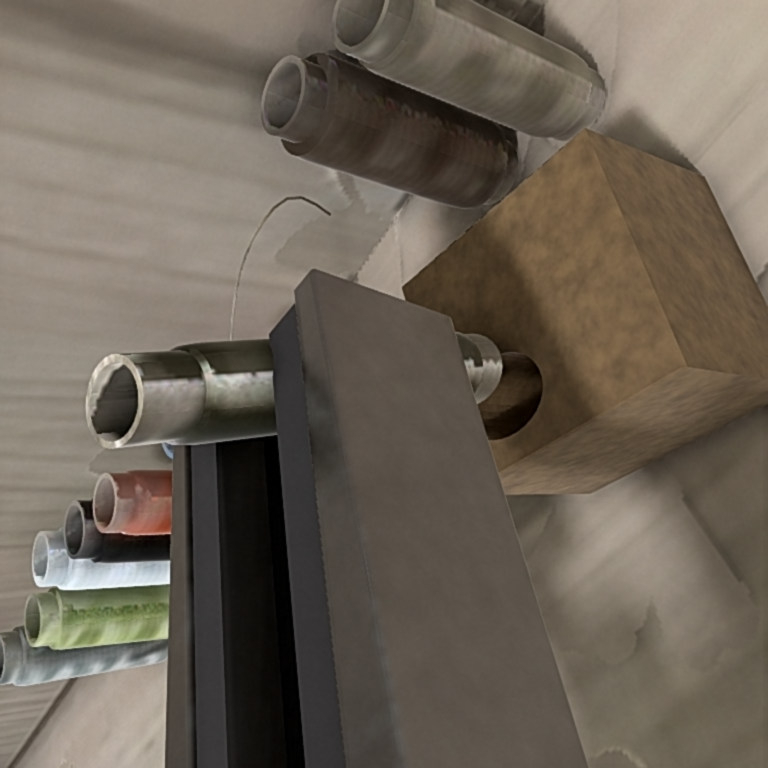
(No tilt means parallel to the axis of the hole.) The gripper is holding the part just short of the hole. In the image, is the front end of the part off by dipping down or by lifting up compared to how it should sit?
up
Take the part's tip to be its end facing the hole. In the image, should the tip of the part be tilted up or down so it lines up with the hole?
down
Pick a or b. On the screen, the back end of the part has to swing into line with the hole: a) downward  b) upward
b
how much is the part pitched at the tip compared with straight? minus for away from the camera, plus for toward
-4°
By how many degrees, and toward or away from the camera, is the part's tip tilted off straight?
4 degrees, away from the camera.
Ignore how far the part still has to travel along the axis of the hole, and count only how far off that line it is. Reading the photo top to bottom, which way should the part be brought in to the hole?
Toward the bottom
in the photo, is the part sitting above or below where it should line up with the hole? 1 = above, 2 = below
1
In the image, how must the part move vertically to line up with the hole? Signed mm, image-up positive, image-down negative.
-4 mm
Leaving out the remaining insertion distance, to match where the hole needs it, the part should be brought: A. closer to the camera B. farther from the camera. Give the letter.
A
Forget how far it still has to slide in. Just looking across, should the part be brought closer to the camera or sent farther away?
closer
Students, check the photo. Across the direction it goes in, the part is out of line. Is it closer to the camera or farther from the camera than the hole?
Farther
